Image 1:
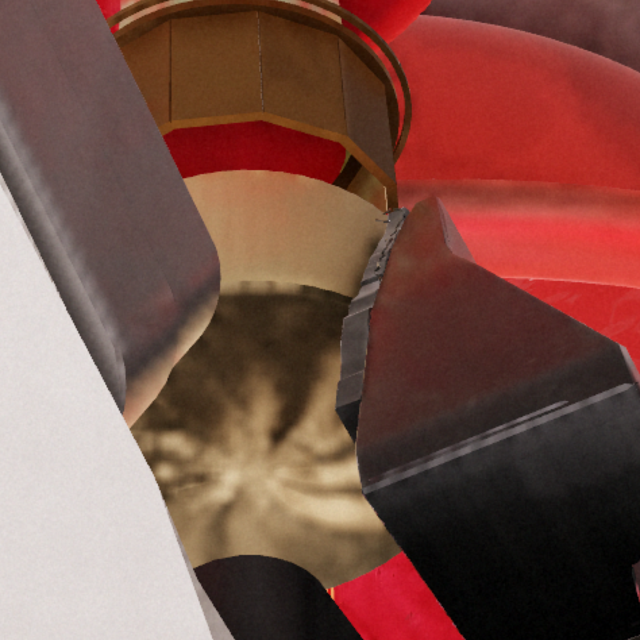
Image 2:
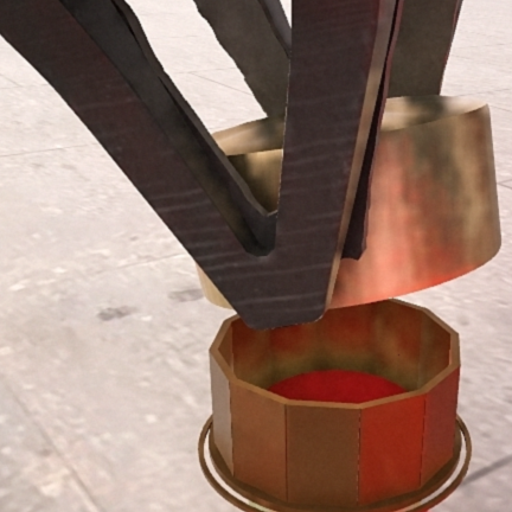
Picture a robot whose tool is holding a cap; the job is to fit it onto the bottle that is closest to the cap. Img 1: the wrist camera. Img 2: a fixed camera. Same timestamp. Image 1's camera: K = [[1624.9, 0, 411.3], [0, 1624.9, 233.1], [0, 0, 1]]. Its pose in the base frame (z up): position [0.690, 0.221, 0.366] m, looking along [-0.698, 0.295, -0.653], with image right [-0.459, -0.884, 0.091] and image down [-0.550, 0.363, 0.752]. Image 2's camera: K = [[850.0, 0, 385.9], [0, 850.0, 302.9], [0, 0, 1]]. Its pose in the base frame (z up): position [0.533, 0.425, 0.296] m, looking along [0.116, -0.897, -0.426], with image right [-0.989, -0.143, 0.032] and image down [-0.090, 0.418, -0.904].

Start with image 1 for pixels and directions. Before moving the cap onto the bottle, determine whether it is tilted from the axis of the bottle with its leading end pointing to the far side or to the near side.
far side
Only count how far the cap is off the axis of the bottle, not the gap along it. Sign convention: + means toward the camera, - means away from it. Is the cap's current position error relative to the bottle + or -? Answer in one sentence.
The error is -.
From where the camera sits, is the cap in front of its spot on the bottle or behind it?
behind
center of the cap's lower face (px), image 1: (248, 330)
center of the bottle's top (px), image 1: (239, 230)
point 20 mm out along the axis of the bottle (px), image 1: (243, 356)
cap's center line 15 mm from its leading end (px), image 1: (250, 412)
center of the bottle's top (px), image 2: (337, 340)
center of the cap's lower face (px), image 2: (352, 264)
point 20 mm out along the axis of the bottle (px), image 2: (338, 228)
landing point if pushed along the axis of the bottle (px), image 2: (351, 344)
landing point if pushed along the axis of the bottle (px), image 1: (245, 242)
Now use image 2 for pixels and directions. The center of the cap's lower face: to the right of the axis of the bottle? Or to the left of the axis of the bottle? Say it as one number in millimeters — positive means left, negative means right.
-2.3
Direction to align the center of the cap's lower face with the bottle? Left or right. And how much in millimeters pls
left, 2.3 mm
